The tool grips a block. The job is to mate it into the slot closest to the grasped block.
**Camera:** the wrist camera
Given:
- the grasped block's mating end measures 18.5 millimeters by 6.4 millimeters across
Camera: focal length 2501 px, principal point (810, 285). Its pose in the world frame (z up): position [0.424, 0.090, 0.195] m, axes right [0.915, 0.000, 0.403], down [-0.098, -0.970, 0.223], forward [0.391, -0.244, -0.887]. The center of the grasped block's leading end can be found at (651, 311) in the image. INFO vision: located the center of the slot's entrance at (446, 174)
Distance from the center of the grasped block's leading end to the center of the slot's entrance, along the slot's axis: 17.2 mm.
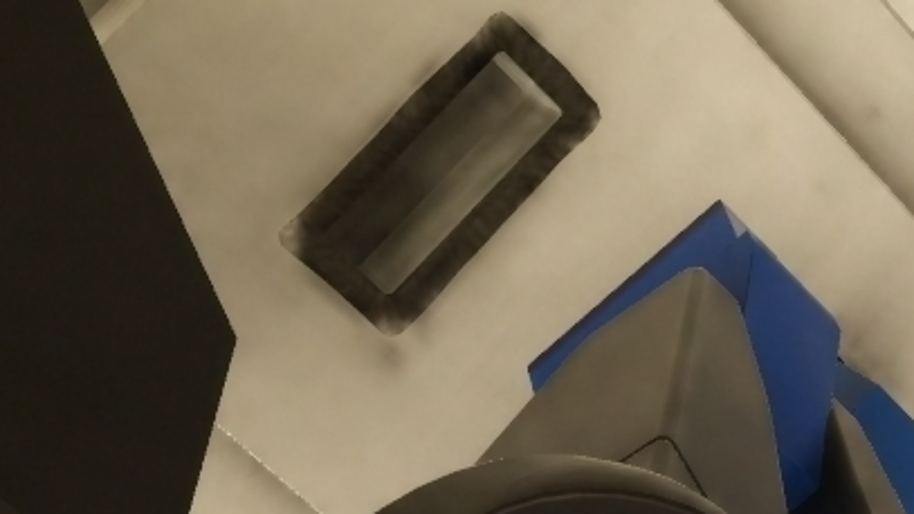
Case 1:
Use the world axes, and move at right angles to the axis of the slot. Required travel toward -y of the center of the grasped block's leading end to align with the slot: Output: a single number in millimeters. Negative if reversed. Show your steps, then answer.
Move to the right ≈ -9.9 mm, along [1.00, 0.00, 0.00]
Move toward the bottom of the picture ≈ -7.6 mm, along [0.00, -1.00, 0.00]
y: -9.9 × 0.0 + -7.6 × -1.0 = 7.6 mm
Final answer: -7.6

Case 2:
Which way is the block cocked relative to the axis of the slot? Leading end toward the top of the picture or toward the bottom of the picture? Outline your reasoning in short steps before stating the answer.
Leading end at (651, 311)
10 mm back along its center line: (674, 375)
If it were straight, that would be at (703, 345)
The difference has a component of 28.2 px toward the bottom of the picture
At about 14.18 px/mm, that's 28.2 / 14.18 = 2.0 mm
Its tail end leans asin(2.0 / 10) = 12° that way, so its leading end points toward the top of the picture
Final answer: up

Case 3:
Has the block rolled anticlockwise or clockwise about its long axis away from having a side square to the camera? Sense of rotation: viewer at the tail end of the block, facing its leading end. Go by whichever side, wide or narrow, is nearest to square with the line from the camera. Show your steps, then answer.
Across its leading end, its midline runs from (556, 394) to (748, 227)
Square to the camera, that would run from (529, 355) to (773, 268)
So it's rolled about 24° anticlockwise
Final answer: anticlockwise

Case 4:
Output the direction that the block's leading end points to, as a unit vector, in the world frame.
[0.19, 0.20, -0.96]

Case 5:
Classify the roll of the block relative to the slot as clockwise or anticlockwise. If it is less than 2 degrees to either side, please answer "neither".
neither

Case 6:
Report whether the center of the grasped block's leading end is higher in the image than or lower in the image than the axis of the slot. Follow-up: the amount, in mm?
lower, 7.6 mm

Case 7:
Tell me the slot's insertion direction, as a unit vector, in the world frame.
[0.00, 0.00, -1.00]

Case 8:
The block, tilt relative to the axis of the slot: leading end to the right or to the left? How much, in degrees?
right, 11 degrees

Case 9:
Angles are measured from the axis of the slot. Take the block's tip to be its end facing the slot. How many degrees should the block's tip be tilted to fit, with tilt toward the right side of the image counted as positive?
-11°
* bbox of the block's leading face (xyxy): [526, 198, 777, 421]
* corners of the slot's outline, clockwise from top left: (502, 47), (568, 114), (391, 300), (320, 235)
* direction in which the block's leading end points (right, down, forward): [-0.21, -0.43, 0.88]
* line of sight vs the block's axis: 28 degrees
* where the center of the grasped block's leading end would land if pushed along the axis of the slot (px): (574, 260)
